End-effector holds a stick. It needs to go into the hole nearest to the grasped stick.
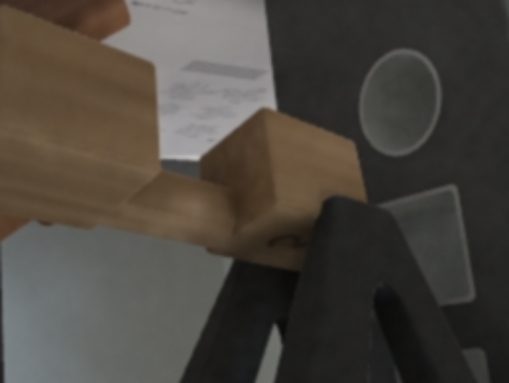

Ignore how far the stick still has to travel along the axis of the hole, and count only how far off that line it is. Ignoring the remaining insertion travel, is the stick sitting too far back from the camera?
No.
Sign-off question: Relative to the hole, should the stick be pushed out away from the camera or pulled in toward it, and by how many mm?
Out away from the camera, 1.1 mm
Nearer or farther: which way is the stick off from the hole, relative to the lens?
Nearer
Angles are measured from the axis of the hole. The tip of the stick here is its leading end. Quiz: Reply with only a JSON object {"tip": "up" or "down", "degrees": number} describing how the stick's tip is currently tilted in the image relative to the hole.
{"tip": "down", "degrees": 11}
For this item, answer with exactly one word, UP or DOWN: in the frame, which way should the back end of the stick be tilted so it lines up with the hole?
DOWN
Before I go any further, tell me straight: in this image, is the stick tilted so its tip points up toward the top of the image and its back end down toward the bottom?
No
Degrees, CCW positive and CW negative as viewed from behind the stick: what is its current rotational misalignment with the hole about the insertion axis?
15°
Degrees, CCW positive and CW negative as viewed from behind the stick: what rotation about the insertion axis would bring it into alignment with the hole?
-15°
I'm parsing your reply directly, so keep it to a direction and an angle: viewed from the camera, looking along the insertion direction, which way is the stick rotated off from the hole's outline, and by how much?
counterclockwise 15°
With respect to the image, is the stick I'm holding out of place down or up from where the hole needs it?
up
